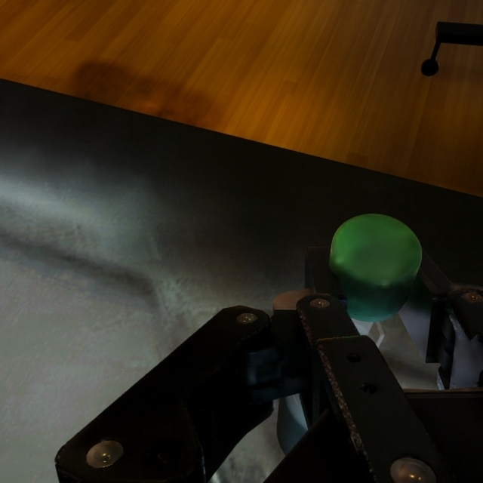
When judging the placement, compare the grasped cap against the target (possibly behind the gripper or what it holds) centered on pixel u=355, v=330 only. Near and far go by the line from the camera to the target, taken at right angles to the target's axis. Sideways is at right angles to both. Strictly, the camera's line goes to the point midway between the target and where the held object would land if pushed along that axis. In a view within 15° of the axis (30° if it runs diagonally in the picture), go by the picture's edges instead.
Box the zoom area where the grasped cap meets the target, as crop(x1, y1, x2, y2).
crop(290, 200, 470, 380)
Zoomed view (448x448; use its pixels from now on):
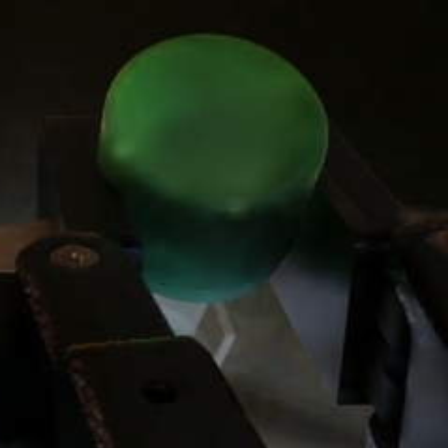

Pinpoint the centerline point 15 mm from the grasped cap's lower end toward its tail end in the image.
[206, 152]

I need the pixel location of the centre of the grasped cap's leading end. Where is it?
[189, 217]

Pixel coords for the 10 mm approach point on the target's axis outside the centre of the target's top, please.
[174, 295]

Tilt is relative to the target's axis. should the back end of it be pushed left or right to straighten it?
right

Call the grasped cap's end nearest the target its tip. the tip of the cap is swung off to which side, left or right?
right

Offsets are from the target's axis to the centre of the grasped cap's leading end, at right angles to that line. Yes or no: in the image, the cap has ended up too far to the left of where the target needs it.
Yes

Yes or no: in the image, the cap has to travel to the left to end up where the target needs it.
No

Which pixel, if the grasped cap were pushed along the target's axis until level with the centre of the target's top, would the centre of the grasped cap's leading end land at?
[156, 301]

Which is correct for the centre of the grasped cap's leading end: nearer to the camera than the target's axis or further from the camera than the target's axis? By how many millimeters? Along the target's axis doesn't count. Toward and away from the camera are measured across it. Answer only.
Further, 3.1 mm

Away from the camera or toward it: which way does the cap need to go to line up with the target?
toward

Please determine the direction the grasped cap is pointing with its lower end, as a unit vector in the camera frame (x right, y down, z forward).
[0.07, 0.59, 0.81]

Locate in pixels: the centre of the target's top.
[162, 324]

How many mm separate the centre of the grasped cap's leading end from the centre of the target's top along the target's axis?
26.1 mm
